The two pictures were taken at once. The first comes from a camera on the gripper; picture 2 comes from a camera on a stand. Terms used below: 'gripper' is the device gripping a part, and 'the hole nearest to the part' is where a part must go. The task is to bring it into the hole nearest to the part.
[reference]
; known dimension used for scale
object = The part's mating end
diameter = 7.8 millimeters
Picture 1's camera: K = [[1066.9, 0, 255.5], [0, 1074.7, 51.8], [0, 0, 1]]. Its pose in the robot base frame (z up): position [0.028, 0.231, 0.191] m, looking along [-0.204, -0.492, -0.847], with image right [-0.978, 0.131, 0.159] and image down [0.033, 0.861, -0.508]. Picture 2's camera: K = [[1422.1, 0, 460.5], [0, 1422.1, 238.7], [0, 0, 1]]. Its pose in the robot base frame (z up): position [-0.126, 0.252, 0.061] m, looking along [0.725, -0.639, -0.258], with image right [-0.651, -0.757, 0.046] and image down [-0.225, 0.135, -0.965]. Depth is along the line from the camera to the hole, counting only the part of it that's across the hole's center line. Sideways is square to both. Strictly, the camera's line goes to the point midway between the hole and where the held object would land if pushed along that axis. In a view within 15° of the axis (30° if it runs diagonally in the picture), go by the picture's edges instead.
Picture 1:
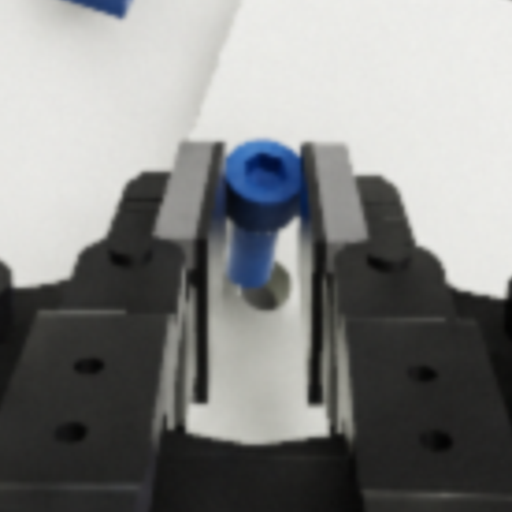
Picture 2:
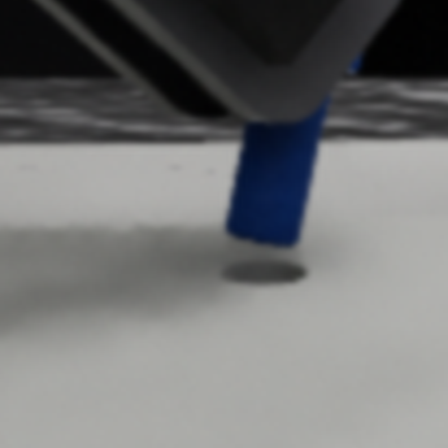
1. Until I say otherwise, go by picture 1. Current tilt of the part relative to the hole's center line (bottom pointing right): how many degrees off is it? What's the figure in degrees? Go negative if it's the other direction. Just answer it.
9
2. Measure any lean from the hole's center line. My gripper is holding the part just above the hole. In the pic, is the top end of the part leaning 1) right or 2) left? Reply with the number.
2
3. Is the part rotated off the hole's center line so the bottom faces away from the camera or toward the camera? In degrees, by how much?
Toward, 11 deg
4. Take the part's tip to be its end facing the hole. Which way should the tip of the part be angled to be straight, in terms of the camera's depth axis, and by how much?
Away from the camera, 11°
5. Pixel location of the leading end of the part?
(248, 270)
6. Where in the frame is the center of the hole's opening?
(265, 283)
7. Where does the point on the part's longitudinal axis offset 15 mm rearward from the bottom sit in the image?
(257, 216)
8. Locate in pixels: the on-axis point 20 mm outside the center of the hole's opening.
(287, 240)
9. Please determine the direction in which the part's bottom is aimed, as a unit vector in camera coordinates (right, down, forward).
[-0.10, 0.70, 0.71]
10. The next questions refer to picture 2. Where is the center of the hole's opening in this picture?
(262, 270)
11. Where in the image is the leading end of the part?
(260, 239)
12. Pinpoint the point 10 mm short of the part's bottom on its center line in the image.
(280, 144)
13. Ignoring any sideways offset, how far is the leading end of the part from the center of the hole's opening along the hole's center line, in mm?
2.3 mm
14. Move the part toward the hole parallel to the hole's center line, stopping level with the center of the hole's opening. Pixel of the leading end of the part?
(260, 261)
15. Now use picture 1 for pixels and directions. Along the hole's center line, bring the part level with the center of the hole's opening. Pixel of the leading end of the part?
(246, 275)
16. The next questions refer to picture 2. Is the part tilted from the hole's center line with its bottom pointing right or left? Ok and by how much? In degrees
Left, 11 deg
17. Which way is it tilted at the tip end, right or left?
left
